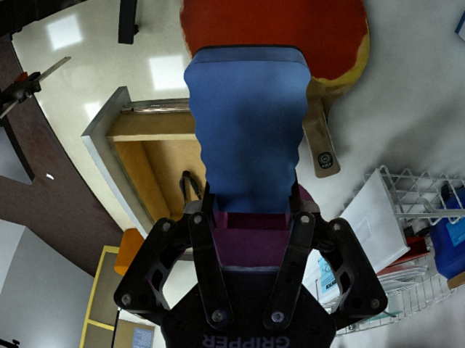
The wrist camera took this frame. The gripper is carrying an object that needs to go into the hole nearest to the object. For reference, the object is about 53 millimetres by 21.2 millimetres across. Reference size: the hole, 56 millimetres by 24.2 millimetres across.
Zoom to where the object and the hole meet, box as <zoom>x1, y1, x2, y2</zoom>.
<zoom>110, 40, 390, 320</zoom>
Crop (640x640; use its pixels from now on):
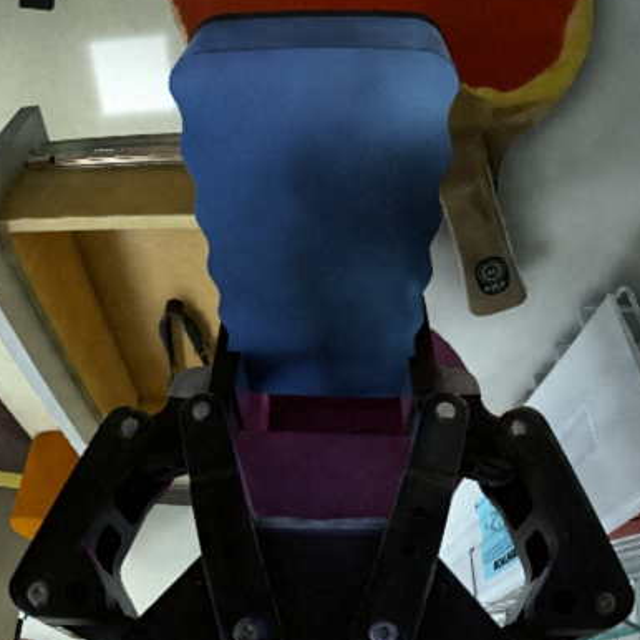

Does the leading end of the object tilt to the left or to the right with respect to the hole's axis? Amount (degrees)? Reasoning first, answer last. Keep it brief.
Leading end at (323, 368)
50 mm back along its center line: (321, 251)
If it were straight, that would be at (322, 251)
The difference has a component of 1.8 px to the left
At about 4.09 px/mm, that's 1.8 / 4.09 = 0.4 mm
Its tail end leans asin(0.4 / 50) = 0° that way
Answer: 0 degrees
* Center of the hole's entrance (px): (340, 403)
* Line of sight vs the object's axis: 35 degrees
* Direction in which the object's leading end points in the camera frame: [0.07, 0.66, 0.75]
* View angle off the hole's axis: 31 degrees
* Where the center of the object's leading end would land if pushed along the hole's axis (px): (323, 404)
